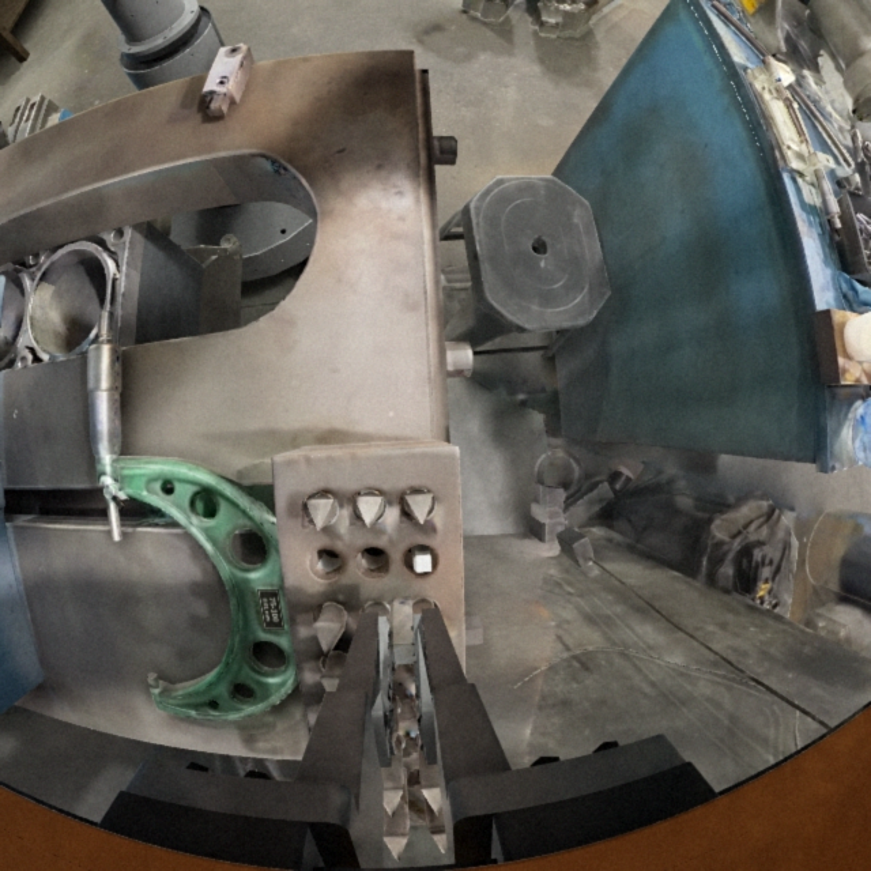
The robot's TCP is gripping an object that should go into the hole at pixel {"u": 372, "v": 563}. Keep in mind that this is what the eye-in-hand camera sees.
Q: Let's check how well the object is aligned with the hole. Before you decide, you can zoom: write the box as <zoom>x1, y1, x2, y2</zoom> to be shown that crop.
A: <zoom>290, 490, 470, 670</zoom>
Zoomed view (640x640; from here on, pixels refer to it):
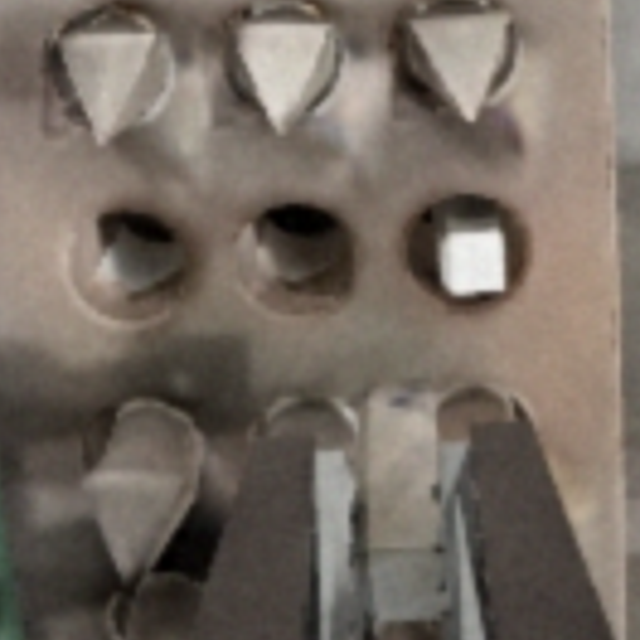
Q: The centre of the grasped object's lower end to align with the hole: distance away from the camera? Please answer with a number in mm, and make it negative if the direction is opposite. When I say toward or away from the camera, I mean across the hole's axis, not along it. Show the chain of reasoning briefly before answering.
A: Leading end at [398, 414], hole at [295, 261]
Gap along the axis ≈ 28.6 mm
Pushed straight in, it lands at [392, 299]
Its miss has a component of 32.8 px further from the camera
Scale that way ≈ 9.48 px/mm
Offset = 32.8 / 9.48 = 3.5 mm
Answer: -3.5
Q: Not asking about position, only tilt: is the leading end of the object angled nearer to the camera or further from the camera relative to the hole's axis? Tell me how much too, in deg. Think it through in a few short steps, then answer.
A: If it were straight, the object would be seen about 24° from end-on
It's seen about 26° from end-on
Its back end leans 26 - 24 = 2° further from the camera, so its leading end points nearer to the camera
Answer: 2 degrees nearer
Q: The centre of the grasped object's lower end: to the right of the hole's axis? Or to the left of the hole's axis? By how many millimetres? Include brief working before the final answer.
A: Leading end at [398, 414], hole at [295, 261]
Gap along the axis ≈ 28.6 mm
Pushed straight in, it lands at [392, 299]
Its miss has a component of 99.3 px to the right
Scale that way ≈ 10.16 px/mm
Offset = 99.3 / 10.16 = 9.8 mm
Answer: 9.8 mm right
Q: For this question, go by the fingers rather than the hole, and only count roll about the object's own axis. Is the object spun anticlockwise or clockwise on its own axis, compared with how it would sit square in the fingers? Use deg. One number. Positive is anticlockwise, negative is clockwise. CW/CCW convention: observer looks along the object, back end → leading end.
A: 1
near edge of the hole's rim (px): [297, 203]
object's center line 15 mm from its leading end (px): [400, 501]
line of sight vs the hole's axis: 18 degrees
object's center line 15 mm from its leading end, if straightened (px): [402, 494]
